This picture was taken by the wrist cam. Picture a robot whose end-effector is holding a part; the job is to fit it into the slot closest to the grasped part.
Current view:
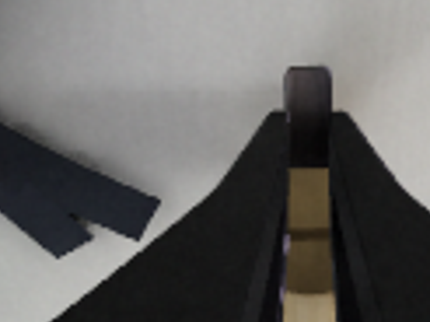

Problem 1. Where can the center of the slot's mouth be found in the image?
(311, 234)

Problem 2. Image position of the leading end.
(308, 167)

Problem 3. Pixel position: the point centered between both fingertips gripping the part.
(308, 136)

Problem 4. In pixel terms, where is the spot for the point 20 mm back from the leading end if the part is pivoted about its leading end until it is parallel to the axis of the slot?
(306, 78)

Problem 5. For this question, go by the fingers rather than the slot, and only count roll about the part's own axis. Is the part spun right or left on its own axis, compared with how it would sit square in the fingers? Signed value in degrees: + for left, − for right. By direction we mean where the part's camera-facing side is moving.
2

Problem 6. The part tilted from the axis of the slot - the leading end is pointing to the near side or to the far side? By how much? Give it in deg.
near side, 12°

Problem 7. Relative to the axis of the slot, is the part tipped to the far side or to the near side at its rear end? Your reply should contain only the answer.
far side

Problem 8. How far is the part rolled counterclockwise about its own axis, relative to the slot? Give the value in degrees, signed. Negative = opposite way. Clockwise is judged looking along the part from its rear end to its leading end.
-3

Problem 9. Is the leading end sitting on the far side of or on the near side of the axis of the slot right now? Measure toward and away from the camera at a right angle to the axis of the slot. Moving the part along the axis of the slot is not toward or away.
near side
